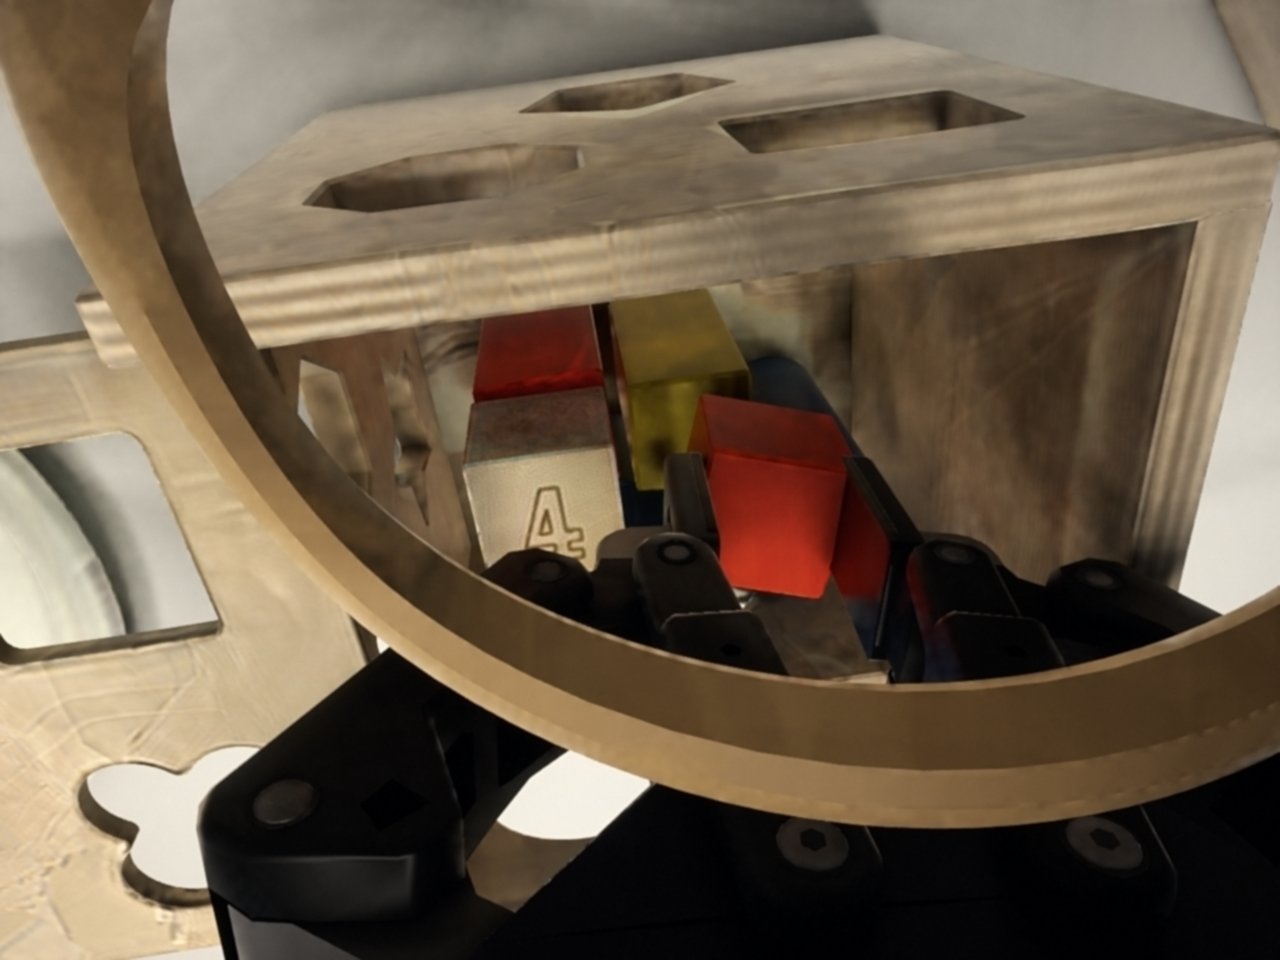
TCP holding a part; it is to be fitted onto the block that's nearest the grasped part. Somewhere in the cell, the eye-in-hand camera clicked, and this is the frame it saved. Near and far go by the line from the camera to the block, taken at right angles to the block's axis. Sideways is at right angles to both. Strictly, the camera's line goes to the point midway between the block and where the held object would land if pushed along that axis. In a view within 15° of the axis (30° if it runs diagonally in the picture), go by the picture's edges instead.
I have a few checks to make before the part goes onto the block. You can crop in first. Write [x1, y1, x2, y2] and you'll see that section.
[540, 230, 910, 600]
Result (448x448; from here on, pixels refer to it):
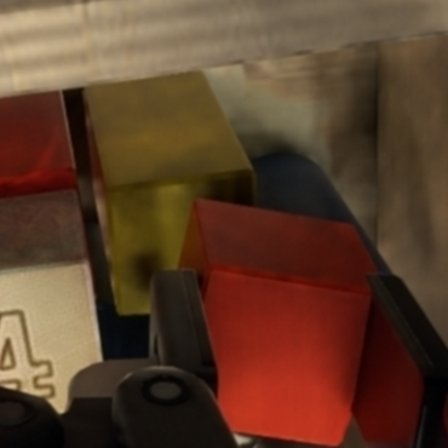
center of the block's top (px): (185, 247)
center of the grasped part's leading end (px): (255, 283)
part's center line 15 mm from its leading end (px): (266, 324)
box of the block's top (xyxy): [103, 169, 261, 320]
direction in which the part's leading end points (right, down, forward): [-0.02, -0.46, 0.89]
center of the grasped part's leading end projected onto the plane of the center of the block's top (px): (238, 245)
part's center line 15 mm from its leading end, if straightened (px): (273, 327)

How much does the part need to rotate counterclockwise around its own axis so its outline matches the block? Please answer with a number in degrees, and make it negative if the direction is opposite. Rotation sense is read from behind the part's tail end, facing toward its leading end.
16.0

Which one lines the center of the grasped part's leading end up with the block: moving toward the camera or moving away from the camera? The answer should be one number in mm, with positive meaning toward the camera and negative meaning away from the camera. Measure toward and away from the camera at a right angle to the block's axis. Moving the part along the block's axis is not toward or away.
4

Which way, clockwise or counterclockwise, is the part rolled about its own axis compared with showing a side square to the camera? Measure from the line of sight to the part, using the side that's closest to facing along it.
clockwise

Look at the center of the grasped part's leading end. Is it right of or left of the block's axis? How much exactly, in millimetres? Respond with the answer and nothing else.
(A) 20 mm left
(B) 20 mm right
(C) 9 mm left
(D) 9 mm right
D

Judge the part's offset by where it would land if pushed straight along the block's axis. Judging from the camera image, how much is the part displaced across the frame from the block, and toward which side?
9 mm toward the right

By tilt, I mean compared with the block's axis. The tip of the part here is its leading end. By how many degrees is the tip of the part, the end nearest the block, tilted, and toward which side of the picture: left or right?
3.7° to the right

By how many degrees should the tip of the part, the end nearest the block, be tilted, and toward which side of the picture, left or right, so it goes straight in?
3.7° to the left

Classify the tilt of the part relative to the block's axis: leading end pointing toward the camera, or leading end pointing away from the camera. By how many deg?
4.3° away

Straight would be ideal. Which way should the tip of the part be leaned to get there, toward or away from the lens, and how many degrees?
Toward the lens, 4.3°

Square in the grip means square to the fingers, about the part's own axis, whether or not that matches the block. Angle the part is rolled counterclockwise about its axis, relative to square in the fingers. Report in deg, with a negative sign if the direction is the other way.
-8.8
